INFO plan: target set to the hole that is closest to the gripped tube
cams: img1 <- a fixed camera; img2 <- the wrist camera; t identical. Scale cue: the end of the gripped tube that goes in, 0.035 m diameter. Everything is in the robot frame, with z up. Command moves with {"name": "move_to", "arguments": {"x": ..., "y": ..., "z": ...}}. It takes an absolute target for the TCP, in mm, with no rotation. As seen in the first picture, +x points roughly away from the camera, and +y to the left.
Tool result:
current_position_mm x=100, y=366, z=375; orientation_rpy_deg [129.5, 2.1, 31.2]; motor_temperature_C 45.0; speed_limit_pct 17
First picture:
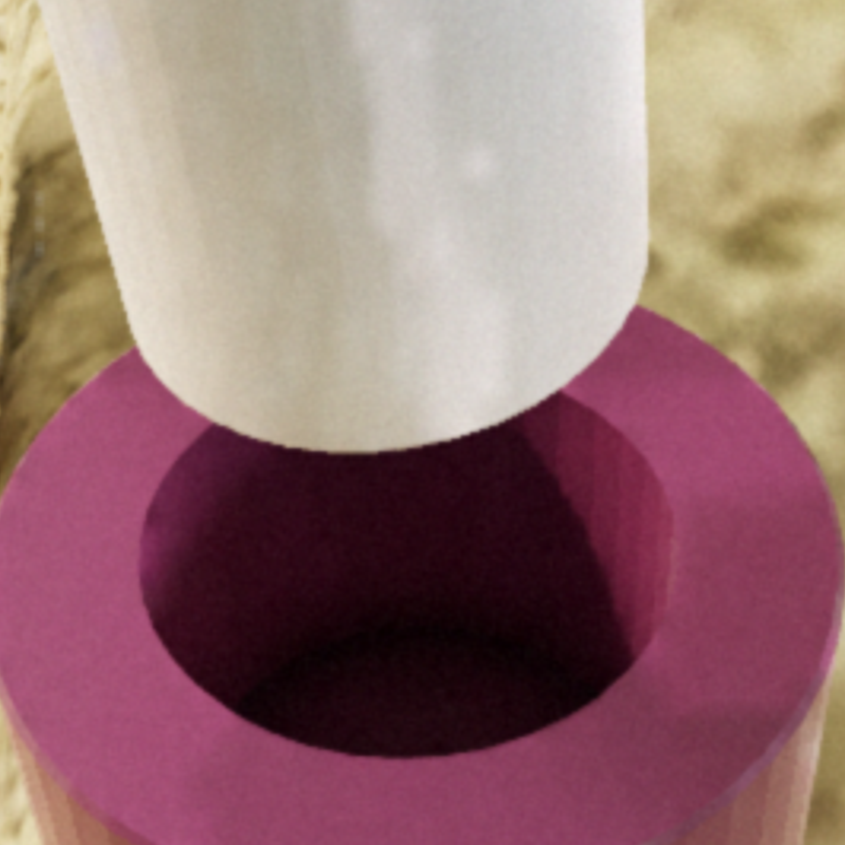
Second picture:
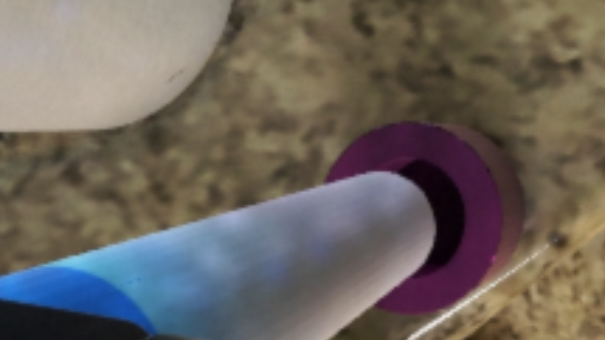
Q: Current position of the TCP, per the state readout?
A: x=100, y=366, z=375
